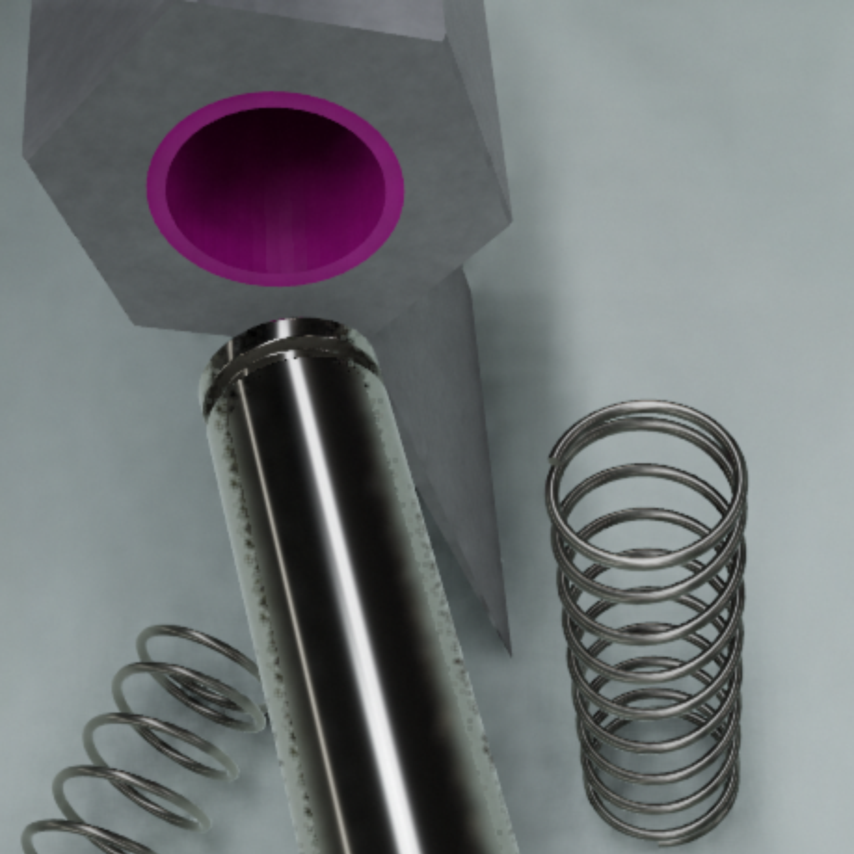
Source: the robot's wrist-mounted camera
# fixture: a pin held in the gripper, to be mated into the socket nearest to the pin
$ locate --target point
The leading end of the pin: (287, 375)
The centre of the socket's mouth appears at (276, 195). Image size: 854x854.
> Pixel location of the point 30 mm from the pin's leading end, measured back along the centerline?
(386, 765)
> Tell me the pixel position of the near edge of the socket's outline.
(272, 107)
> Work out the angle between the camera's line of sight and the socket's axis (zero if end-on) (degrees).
43 deg
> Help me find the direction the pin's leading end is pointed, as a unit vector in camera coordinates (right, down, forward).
[-0.24, -0.84, 0.48]
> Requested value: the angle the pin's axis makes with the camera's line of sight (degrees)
50 deg
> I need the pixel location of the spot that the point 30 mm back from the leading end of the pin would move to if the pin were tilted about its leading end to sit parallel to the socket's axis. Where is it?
(304, 774)
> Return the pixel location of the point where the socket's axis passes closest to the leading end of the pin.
(285, 410)
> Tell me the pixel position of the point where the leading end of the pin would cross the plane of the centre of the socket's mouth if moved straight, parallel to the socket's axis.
(278, 158)
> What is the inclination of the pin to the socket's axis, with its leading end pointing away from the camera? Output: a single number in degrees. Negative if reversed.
0
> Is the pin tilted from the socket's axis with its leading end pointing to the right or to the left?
Left
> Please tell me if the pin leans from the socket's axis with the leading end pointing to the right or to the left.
Left
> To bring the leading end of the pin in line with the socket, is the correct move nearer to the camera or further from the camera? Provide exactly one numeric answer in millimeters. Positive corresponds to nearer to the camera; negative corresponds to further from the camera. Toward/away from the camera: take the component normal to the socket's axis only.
-3.5
